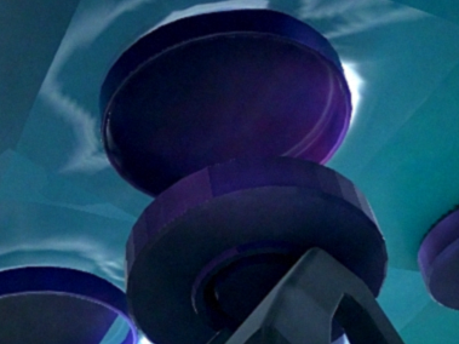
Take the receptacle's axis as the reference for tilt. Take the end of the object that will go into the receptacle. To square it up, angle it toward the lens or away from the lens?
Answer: Toward the lens
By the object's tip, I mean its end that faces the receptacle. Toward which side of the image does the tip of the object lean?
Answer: Left
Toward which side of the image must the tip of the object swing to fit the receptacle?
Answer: Right
